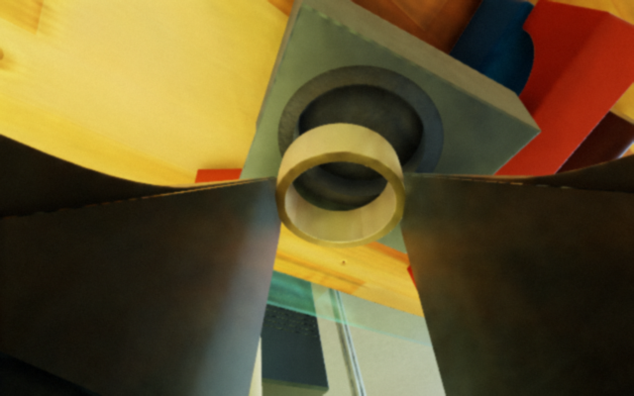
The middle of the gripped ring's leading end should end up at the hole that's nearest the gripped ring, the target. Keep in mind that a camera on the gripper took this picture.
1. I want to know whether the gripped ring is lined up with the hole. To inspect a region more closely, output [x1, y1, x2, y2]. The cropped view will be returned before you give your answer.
[230, 30, 490, 290]
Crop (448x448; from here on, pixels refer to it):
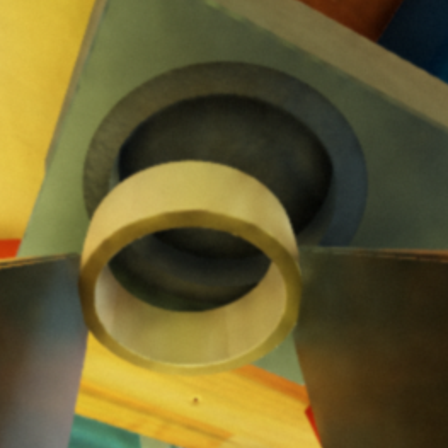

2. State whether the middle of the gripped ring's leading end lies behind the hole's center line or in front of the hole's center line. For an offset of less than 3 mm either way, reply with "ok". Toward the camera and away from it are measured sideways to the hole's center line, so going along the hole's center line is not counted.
behind

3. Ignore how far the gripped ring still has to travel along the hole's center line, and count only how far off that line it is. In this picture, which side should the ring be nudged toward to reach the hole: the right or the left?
It should be nudged toward the right.

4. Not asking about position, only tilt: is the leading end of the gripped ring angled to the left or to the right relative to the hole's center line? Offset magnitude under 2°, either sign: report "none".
left

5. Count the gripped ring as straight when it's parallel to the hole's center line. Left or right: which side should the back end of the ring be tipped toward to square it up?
Left

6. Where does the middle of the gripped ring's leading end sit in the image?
(188, 251)

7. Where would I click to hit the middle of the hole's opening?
(219, 203)

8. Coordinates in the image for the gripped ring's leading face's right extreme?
(290, 257)

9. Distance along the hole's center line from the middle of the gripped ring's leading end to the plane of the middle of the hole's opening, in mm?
3 mm

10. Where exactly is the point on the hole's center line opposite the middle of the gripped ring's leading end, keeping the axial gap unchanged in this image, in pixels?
(218, 212)

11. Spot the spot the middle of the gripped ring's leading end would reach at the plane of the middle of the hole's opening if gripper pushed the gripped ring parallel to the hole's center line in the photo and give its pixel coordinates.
(190, 242)
